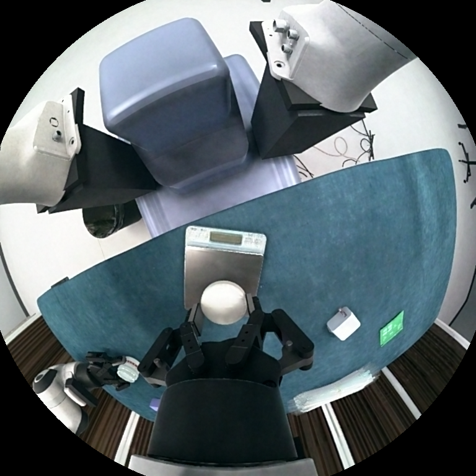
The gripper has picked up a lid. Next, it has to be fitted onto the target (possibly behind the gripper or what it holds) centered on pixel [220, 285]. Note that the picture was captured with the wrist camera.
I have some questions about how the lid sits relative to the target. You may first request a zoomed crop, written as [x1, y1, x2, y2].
[150, 230, 320, 400]
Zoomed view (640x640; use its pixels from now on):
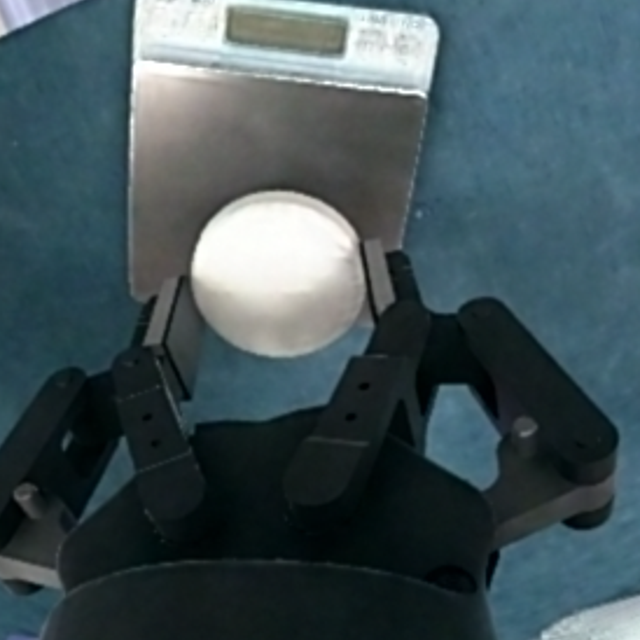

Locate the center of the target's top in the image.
[267, 209]

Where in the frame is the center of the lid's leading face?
[280, 270]

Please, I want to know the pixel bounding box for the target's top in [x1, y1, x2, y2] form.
[129, 58, 431, 328]

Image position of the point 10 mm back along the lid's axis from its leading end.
[277, 284]

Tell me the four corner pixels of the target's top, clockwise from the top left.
[133, 58], [431, 92], [384, 328], [129, 300]

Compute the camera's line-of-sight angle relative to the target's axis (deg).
29

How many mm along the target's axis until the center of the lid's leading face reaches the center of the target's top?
29.0 mm

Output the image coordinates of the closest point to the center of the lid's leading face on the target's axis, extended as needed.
[262, 251]

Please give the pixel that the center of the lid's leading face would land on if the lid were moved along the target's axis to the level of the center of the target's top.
[282, 226]

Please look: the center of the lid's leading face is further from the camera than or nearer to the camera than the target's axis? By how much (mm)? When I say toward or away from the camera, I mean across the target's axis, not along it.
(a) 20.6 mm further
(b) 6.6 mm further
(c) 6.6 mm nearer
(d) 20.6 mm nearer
b

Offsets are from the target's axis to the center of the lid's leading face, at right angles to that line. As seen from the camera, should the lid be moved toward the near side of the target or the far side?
near

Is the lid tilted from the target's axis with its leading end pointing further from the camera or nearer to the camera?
further

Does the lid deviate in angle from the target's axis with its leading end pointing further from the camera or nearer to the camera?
further
